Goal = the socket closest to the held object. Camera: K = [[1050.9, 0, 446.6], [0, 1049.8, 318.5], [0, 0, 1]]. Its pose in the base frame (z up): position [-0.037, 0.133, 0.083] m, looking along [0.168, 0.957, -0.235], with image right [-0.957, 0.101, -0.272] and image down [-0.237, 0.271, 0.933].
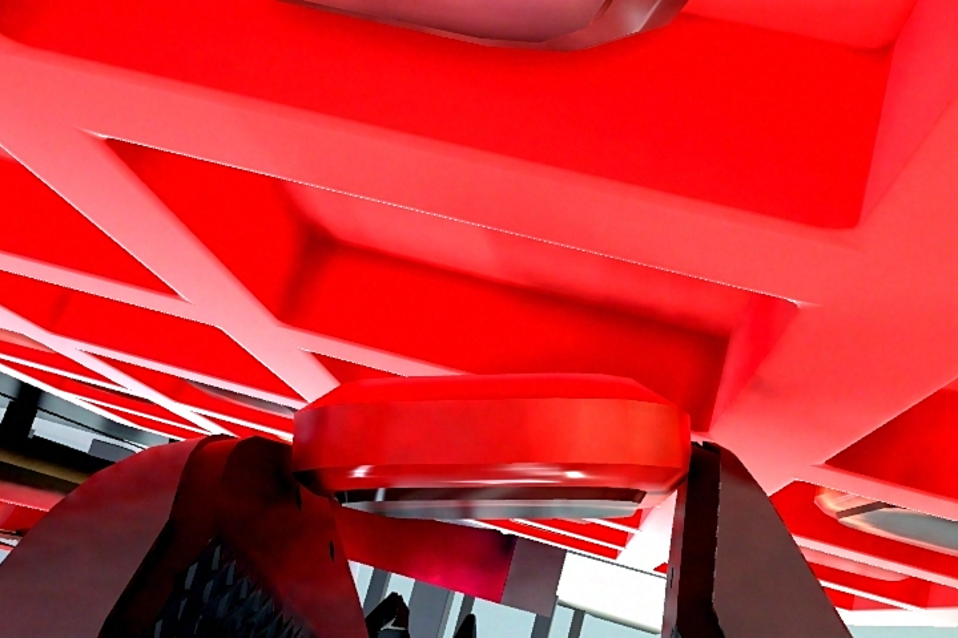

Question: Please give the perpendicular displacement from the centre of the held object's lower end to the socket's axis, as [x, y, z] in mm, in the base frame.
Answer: [4.9, -1.0, 0.0]
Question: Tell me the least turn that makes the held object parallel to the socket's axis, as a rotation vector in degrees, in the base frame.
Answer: [2, 16, 0]
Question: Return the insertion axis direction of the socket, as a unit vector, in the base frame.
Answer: [0.00, 0.00, -1.00]
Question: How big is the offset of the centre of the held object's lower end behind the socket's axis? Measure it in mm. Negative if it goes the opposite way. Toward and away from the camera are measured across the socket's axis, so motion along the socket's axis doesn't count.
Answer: 0
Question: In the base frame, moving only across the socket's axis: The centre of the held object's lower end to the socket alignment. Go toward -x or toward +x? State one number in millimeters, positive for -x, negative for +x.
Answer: -5
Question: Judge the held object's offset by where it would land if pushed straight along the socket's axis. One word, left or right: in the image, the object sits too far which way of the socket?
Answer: right
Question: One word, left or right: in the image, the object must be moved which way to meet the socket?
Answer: left
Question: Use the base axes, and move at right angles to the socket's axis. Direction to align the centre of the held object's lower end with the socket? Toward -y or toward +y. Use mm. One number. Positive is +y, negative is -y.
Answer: -1
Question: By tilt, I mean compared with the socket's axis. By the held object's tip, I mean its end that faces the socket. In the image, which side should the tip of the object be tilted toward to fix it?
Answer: Right
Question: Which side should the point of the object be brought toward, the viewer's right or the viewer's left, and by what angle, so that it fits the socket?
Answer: The viewer's right, 16°
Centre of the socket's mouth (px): (466, 318)
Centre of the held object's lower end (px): (498, 406)
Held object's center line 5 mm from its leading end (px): (498, 460)
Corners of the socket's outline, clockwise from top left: (95, 137), (817, 304), (707, 436), (278, 326)
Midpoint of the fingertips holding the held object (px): (496, 433)
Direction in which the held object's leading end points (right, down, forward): [0.00, -0.97, 0.23]
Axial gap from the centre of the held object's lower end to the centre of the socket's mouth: 7 mm
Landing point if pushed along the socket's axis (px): (517, 334)
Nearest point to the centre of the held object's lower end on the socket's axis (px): (446, 390)
